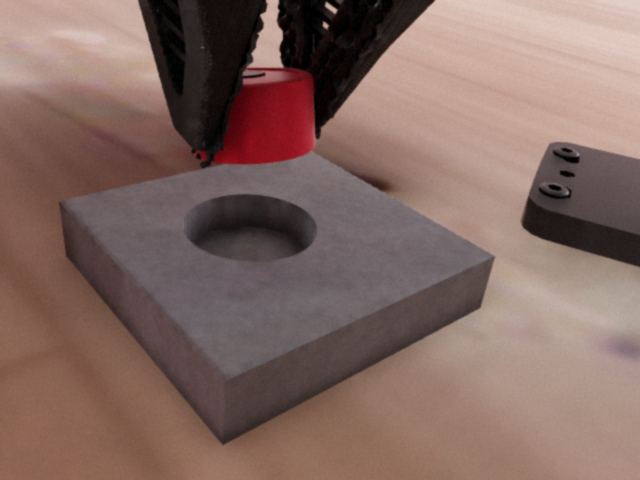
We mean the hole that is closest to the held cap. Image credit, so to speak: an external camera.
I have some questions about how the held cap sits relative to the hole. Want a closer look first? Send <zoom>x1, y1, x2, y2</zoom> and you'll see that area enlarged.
<zoom>160, 10, 470, 320</zoom>
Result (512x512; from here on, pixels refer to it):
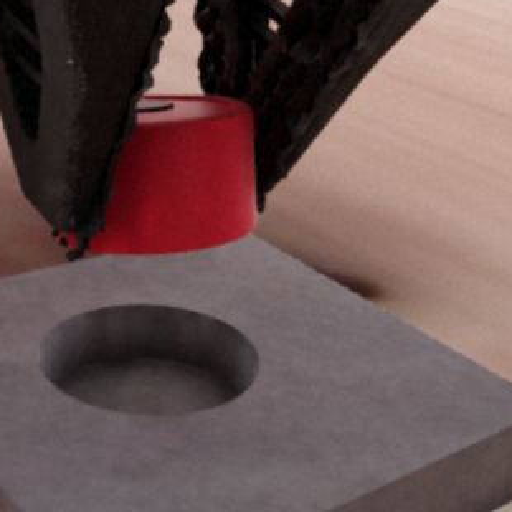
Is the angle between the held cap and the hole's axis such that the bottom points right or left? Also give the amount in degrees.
7° right
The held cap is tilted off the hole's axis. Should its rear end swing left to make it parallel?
No
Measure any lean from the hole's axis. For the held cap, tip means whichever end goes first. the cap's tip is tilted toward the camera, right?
yes
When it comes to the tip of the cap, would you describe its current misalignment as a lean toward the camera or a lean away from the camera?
Toward
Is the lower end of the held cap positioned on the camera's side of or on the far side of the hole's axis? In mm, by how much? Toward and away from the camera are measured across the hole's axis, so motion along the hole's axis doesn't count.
0.6 mm to the far side
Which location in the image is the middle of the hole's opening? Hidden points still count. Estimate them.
x=150, y=354
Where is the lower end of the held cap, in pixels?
x=157, y=228
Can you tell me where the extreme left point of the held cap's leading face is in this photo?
x=56, y=233
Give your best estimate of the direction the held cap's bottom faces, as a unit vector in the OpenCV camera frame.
[0.03, 0.92, 0.39]
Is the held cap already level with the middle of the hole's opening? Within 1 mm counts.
No
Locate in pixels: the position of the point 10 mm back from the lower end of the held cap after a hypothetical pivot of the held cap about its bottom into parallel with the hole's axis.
x=160, y=169
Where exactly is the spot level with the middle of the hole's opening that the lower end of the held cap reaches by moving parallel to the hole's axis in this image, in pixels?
x=151, y=353
